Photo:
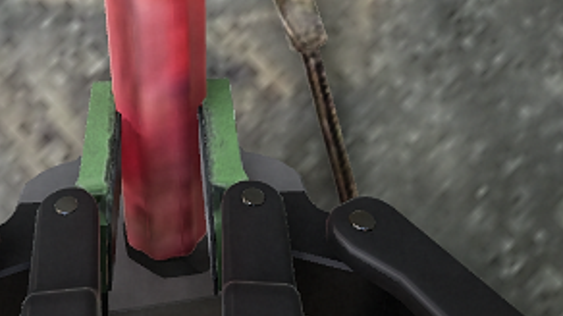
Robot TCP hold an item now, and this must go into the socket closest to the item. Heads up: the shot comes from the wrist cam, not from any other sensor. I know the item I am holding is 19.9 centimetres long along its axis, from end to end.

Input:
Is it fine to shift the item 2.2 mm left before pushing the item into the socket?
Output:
No. That move goes the wrong way. Swing the item's rear end 4° right, pivoting on its leading end. Shift the item 2.2 mm right. Then guide it straight in.
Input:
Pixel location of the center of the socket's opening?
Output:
(174,233)
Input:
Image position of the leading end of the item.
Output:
(166,230)
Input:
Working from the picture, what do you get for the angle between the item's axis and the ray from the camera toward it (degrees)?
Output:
43°
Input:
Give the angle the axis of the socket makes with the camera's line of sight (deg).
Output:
42°
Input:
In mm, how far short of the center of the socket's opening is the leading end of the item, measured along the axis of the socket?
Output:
1.9 mm
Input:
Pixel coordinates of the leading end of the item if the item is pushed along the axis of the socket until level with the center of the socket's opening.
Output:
(166,235)
